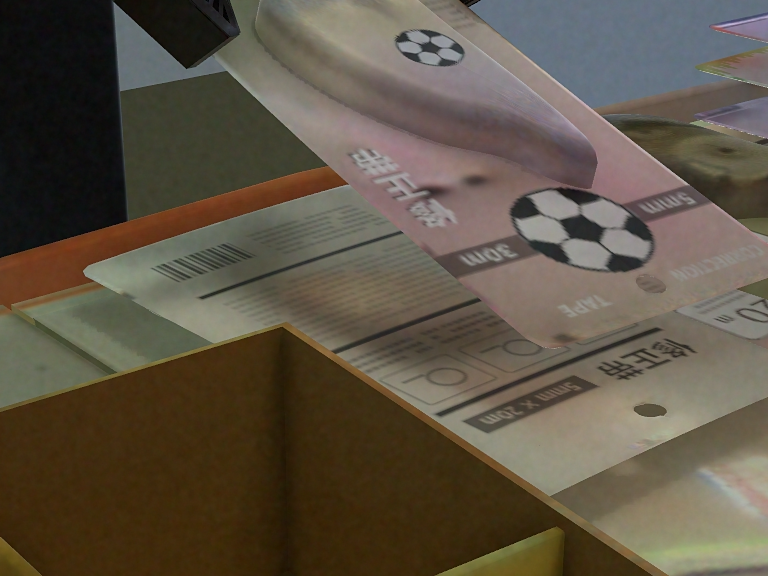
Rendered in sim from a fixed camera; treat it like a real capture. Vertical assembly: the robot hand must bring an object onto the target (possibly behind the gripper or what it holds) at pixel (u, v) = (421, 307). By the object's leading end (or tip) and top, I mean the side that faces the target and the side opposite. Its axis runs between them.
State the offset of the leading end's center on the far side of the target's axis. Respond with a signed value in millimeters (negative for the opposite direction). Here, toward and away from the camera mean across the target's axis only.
28
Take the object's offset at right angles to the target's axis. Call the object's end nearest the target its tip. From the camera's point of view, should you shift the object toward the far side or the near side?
The near side
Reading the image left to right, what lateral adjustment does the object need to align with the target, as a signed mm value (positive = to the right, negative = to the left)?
-5 mm
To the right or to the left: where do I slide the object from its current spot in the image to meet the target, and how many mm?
To the left, 5 mm
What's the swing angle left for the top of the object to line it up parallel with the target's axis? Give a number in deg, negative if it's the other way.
11
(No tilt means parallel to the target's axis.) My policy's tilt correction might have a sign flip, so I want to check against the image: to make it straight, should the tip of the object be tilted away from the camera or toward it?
The tip should be tilted toward the camera.
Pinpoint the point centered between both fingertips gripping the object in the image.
[363, 72]
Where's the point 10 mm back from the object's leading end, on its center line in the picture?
[454, 84]
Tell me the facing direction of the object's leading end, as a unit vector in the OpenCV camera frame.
[-0.18, 0.77, 0.61]
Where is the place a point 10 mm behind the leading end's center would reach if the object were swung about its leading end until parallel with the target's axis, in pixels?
[446, 79]
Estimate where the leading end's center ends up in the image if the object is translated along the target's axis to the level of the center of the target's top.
[443, 264]
